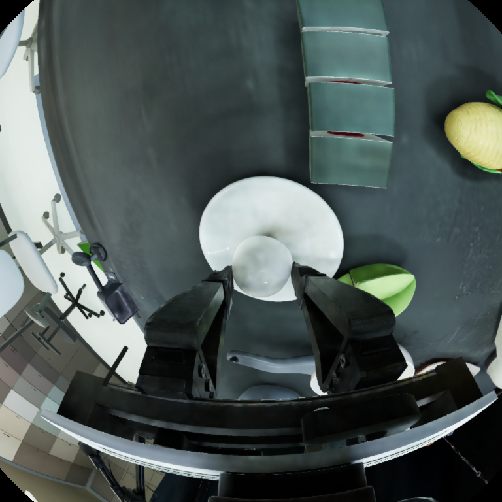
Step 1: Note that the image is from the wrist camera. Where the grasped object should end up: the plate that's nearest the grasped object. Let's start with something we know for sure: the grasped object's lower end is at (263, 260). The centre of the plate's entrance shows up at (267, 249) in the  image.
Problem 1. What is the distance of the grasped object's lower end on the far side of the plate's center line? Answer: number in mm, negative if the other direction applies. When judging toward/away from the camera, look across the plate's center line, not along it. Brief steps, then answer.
Leading end at (263, 260), plate at (267, 249)
Gap along the axis ≈ 7.5 mm
Pushed straight in, it lands at (265, 253)
Its miss has a component of 4.2 px away from the camera
Scale that way ≈ 1.2 px/mm
Offset = 4.2 / 1.2 = 3.5 mm
So: 3.5
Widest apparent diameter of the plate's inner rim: 131 px
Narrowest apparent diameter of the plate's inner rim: 108 px
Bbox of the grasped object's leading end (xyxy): [235, 235, 292, 281]
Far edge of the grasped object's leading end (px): (257, 280)
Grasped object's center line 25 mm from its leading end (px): (255, 286)
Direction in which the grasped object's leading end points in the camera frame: [0.22, -0.56, 0.80]
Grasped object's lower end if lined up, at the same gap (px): (265, 256)
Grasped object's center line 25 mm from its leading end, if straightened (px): (255, 286)
